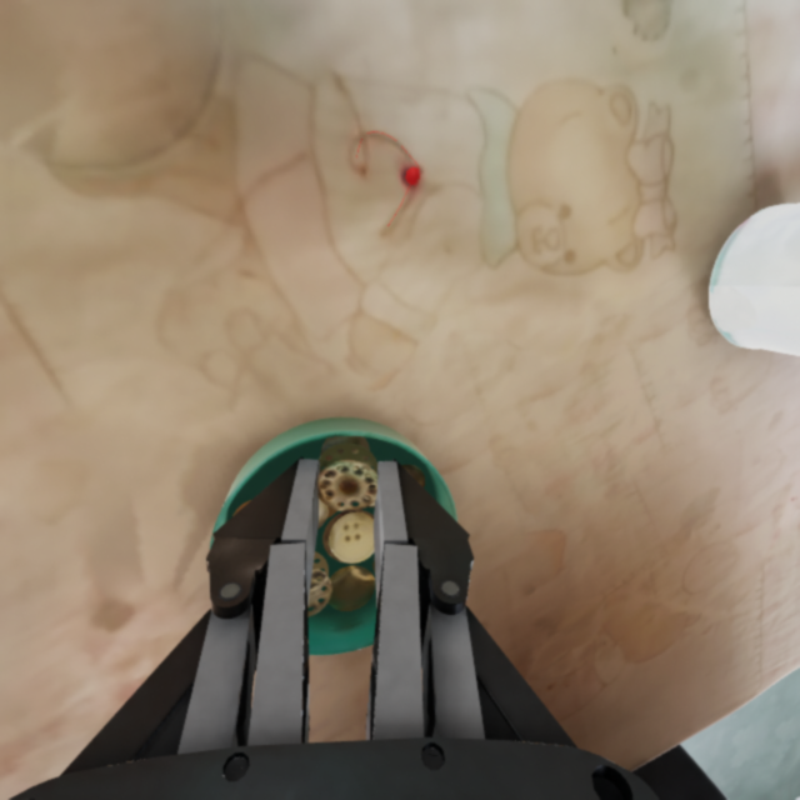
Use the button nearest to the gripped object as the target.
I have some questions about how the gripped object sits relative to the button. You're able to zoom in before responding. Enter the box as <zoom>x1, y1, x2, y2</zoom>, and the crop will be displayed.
<zoom>260, 400, 390, 530</zoom>
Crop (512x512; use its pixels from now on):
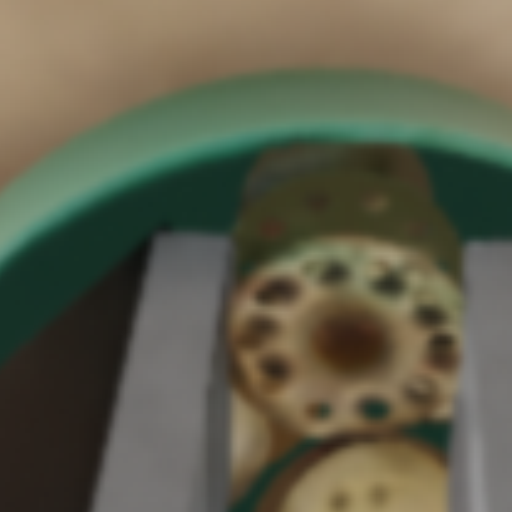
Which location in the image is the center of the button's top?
[338, 215]
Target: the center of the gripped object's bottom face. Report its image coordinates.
[345, 267]
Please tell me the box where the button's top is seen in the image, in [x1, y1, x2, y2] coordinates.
[241, 122, 434, 305]
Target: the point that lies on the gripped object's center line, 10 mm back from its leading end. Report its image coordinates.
[342, 339]
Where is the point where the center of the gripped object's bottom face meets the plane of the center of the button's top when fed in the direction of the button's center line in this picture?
[333, 234]
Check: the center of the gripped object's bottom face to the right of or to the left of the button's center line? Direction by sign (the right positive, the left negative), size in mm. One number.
-1
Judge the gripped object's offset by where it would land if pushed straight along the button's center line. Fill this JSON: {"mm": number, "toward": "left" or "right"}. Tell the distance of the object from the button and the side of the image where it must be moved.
{"mm": 1, "toward": "right"}
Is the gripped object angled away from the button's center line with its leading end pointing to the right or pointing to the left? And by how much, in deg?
Right, 13°
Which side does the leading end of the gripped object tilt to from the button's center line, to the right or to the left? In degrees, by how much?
Right, 13°
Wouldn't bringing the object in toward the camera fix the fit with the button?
Yes
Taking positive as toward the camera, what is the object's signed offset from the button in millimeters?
-2 mm
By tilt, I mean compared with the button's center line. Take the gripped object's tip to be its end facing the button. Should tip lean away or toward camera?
away
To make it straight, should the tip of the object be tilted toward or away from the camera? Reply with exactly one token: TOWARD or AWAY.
AWAY
